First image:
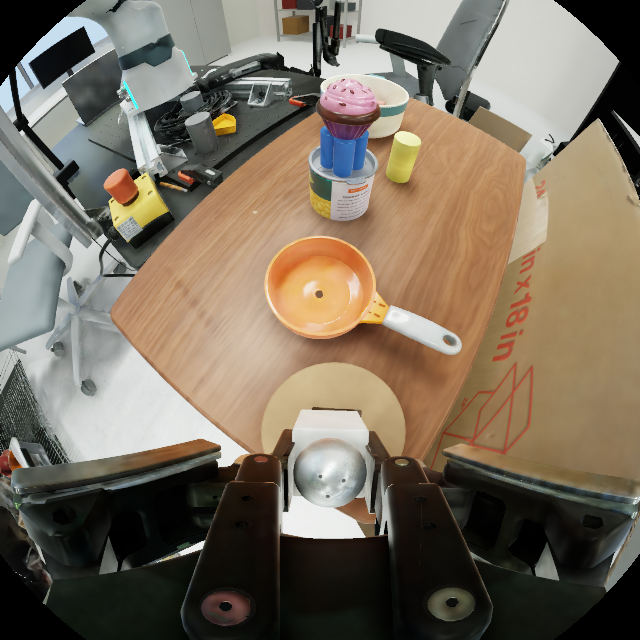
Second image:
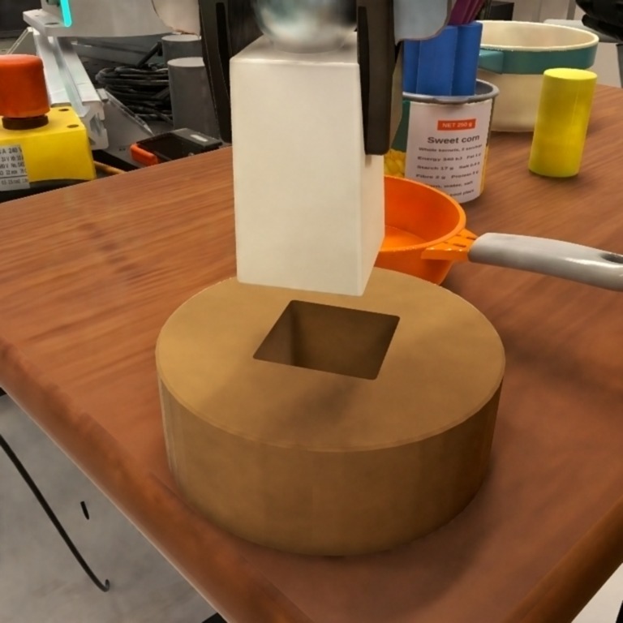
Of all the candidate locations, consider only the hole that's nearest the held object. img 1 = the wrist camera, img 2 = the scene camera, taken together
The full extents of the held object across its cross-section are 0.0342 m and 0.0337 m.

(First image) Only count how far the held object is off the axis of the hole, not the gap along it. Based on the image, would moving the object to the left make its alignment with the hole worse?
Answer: Yes
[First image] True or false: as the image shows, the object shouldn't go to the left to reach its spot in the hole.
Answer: True
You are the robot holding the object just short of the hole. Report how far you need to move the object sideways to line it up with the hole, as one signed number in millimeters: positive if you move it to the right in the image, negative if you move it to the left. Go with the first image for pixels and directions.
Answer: +5 mm
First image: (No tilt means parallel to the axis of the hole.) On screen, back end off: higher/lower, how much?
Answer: Lower, 5°
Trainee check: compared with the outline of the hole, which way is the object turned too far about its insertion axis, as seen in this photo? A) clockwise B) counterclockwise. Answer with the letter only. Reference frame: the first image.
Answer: B
